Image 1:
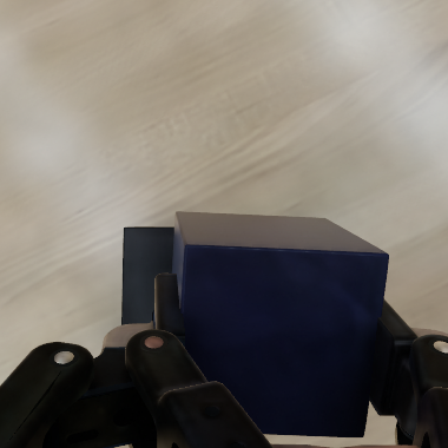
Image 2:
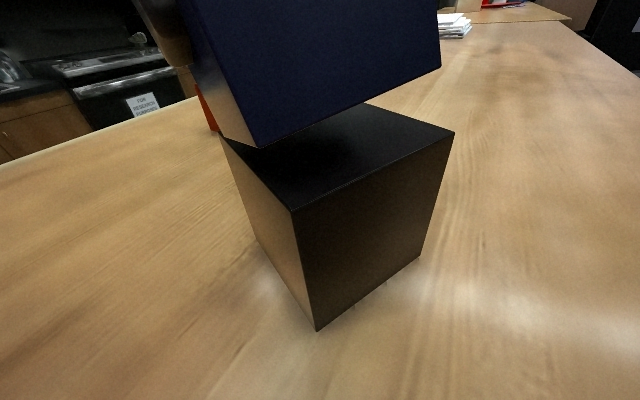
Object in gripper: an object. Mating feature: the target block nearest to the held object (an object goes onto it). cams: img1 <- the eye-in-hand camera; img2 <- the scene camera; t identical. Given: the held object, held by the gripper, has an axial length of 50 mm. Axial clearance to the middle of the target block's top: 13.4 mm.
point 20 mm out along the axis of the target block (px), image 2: (321, 72)
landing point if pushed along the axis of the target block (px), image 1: (242, 286)
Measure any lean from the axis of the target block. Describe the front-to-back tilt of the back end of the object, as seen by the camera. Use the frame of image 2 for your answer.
Leaning away from the camera
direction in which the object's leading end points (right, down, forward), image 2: [0.32, 0.84, 0.43]
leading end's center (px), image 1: (244, 286)
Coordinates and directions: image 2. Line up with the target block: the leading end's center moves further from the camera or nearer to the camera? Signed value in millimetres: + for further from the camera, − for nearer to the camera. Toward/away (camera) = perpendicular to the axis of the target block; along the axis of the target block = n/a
15
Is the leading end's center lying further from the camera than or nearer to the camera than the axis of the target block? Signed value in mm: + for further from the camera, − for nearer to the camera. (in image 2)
-15
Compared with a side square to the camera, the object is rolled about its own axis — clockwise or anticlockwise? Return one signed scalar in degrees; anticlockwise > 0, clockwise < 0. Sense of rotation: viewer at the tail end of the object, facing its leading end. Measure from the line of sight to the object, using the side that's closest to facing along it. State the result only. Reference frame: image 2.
26
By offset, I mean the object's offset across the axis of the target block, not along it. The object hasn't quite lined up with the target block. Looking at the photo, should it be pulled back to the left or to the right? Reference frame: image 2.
It should be pulled back to the right.
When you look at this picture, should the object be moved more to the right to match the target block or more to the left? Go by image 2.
right
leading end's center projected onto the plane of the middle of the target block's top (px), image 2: (317, 149)
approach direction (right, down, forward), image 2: [0.07, 0.77, 0.63]
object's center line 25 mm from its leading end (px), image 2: (281, 9)
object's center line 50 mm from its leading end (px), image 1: (277, 346)
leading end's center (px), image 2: (313, 109)
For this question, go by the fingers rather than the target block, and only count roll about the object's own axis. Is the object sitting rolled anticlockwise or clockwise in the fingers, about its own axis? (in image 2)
clockwise
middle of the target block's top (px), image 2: (324, 130)
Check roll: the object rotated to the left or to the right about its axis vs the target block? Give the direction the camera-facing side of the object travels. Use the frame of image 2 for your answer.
left
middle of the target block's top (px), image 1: (211, 317)
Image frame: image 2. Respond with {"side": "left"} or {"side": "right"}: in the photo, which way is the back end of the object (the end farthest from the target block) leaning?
{"side": "left"}
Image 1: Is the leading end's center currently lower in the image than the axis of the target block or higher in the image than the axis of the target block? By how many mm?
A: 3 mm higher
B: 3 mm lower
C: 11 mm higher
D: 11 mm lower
C
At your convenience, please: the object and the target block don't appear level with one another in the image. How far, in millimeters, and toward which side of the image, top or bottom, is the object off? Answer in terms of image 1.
Toward the top, 11 mm
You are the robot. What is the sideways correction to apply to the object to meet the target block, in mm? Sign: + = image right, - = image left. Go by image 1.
-11 mm
